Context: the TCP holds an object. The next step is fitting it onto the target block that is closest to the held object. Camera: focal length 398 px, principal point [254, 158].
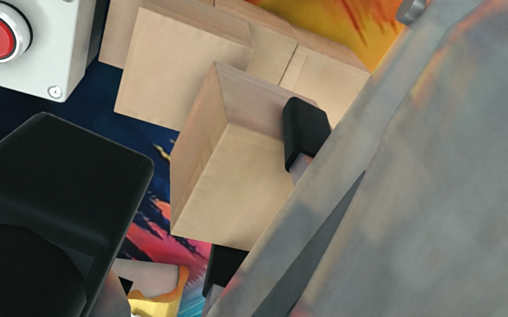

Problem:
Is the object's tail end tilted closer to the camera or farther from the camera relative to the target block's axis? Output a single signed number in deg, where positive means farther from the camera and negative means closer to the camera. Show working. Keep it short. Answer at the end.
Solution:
Leading end at [242, 128]
50 mm back along its center line: [259, 188]
If it were straight, that would be at [248, 185]
The difference has a component of 5.4 px farther from the camera
At about 1.85 px/mm, that's 5.4 / 1.85 = 2.9 mm
Its tail end leans asin(2.9 / 50) = 3° that way, so its leading end points closer to the camera
Answer: 3
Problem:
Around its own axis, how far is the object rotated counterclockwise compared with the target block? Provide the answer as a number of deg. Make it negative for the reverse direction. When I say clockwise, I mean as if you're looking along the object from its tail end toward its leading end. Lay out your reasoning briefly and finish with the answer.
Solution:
Across its leading end, its midline runs from [190, 109] to [288, 144]
Matched to the target block, that would run from [188, 113] to [290, 140]
So it's rolled about 5° clockwise
Answer: -5
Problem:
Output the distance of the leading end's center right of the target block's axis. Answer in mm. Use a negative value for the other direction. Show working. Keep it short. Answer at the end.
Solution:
Leading end at [242, 128], target block at [256, 71]
Gap along the axis ≈ 71.7 mm
Pushed straight on, it lands at [236, 76]
Its miss has a component of 20.5 px left
Scale that way ≈ 1.48 px/mm
Offset = 20.5 / 1.48 = 13.9 mm
Answer: -13.9
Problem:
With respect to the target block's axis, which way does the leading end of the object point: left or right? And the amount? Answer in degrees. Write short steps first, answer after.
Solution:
Leading end at [242, 128]
50 mm back along its center line: [259, 188]
If it were straight, that would be at [248, 185]
The difference has a component of 9.9 px right
At about 2.34 px/mm, that's 9.9 / 2.34 = 4.2 mm
Its tail end leans asin(4.2 / 50) = 5° that way, so its leading end points left
Answer: Left, 5°
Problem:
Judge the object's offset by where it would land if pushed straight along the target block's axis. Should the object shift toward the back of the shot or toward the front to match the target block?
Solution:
Toward the front
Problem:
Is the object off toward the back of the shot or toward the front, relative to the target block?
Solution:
Toward the back
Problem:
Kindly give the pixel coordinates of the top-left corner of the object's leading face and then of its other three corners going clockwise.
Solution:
[213, 58], [316, 100], [264, 182], [169, 154]
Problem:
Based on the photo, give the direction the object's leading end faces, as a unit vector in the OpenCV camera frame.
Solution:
[-0.17, -0.58, 0.79]
